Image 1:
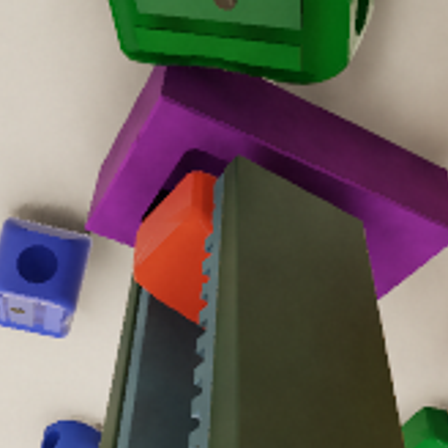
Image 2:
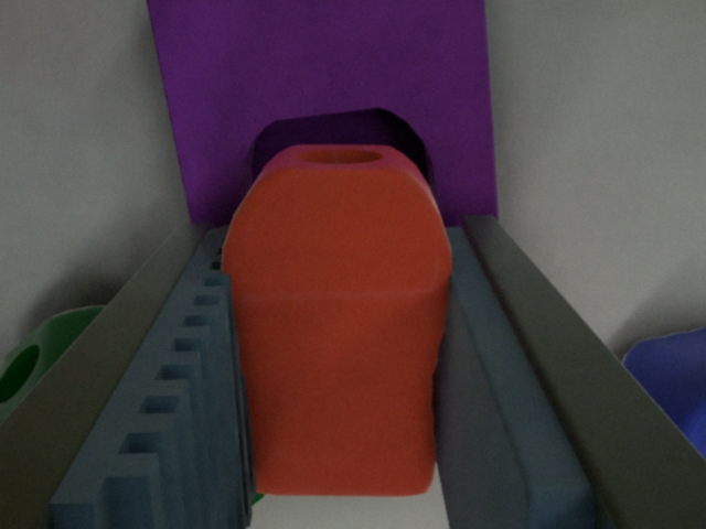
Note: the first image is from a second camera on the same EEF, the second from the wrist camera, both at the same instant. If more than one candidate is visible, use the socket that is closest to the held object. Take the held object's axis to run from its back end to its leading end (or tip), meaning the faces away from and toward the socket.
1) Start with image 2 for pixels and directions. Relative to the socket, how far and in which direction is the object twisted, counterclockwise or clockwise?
It's twisted 7° clockwise.
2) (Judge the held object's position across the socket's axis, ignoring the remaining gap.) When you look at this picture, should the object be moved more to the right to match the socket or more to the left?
right
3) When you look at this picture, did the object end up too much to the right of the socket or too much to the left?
left
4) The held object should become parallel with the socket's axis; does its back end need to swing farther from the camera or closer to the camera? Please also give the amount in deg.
2° farther
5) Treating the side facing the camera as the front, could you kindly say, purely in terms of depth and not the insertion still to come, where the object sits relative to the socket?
Behind it
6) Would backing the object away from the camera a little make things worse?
Yes
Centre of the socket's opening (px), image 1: (255, 225)
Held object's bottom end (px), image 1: (251, 242)
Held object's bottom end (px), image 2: (341, 306)
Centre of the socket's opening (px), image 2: (348, 275)
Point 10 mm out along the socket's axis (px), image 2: (348, 310)
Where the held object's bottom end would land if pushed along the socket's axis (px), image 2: (341, 288)
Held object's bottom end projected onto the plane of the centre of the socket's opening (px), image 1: (251, 219)
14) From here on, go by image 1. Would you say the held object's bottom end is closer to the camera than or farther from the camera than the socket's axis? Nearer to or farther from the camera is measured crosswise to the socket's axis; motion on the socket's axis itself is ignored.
Closer
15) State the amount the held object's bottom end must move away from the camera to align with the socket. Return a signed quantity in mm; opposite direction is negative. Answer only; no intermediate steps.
1.6
